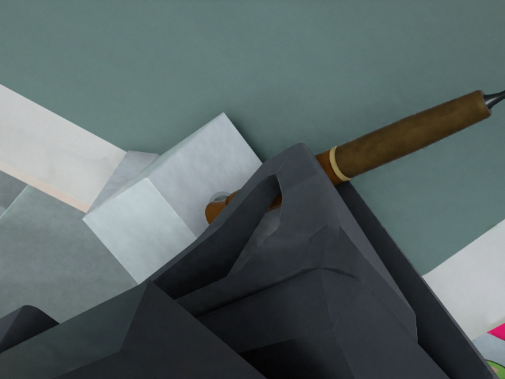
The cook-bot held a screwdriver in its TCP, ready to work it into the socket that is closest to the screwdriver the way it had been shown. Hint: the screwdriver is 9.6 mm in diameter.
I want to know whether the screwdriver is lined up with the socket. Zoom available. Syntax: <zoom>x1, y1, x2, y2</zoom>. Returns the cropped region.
<zoom>150, 160, 250, 260</zoom>
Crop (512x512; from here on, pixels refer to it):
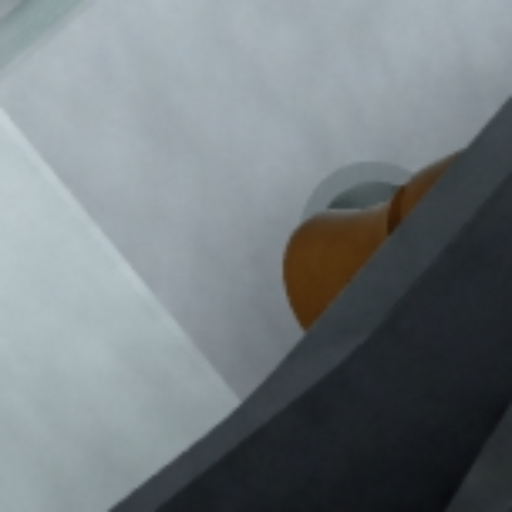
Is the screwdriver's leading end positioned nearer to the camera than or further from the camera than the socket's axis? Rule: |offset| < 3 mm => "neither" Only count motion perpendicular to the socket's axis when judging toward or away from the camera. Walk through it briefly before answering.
Leading end at (334,290), socket at (387,264)
Gap along the axis ≈ 4.7 mm
Pushed straight in, it lands at (294,308)
Its miss has a component of 103.4 px nearer to the camera
Scale that way ≈ 12.62 px/mm
Offset = 103.4 / 12.62 = 8.2 mm
Answer: Nearer
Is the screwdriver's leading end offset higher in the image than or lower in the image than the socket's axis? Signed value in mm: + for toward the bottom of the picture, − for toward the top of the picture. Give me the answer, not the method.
0.2
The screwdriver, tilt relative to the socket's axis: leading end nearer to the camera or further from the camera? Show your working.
Leading end at (334,290)
10 mm back along its center line: (450,241)
If it were straight, that would be at (427,250)
The difference has a component of 27.3 px further from the camera
At about 13.22 px/mm, that's 27.3 / 13.22 = 2.1 mm
Its rear end leans asin(2.1 / 10) = 12° that way, so its leading end points nearer to the camera
Answer: Nearer
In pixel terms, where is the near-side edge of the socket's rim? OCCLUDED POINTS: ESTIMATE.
(323,292)
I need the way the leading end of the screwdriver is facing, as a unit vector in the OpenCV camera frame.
[-0.73, 0.32, 0.60]
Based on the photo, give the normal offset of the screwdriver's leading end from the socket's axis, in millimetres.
8.2 mm
